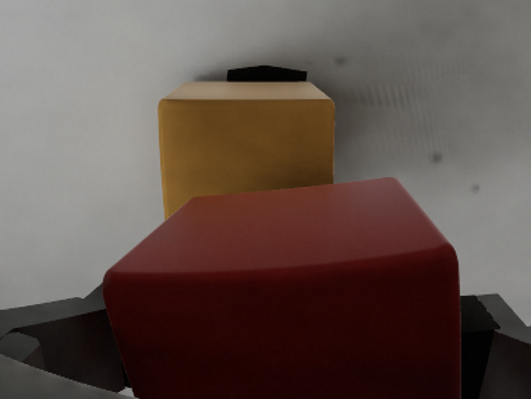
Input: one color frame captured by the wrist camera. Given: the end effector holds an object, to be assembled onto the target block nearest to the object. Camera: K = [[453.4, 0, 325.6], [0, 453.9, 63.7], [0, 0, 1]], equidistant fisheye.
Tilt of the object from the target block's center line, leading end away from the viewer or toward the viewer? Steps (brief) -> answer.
If it were straight, the object would be seen about 32° from end-on
It's seen about 25° from end-on
Its tail end leans 32 - 25 = 7° toward the viewer, so its leading end points away from the viewer
So: away
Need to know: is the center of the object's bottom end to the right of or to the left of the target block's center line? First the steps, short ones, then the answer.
Leading end at [305, 284], target block at [247, 187]
Gap along the axis ≈ 24.8 mm
Pushed straight on, it lands at [294, 238]
Its miss has a component of 39.2 px to the right
Scale that way ≈ 3.68 px/mm
Offset = 39.2 / 3.68 = 10.7 mm
So: right
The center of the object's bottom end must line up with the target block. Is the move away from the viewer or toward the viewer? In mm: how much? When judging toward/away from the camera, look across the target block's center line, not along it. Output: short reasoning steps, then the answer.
Leading end at [305, 284], target block at [247, 187]
Gap along the axis ≈ 24.8 mm
Pushed straight on, it lands at [294, 238]
Its miss has a component of 56.8 px away from the viewer
Scale that way ≈ 3.36 px/mm
Offset = 56.8 / 3.36 = 16.9 mm
So: 16.9 mm toward
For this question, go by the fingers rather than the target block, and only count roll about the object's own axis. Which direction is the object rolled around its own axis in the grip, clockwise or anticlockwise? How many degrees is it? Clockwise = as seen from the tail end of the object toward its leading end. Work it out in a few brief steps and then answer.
Across its leading end, its midline runs from [207, 289] to [406, 271]
Square in the fingers, that would run from [205, 274] to [406, 286]
So it's rolled about 10° anticlockwise
So: 10° anticlockwise
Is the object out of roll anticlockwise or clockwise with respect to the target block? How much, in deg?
7° anticlockwise
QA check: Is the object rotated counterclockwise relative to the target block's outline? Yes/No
Yes
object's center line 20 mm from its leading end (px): [302, 327]
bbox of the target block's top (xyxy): [156, 99, 336, 264]
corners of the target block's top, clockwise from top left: [156, 99], [336, 99], [333, 261], [168, 264]
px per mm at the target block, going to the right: 3.7
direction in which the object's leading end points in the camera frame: [-0.01, 0.04, 1.00]
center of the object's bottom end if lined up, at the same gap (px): [247, 224]
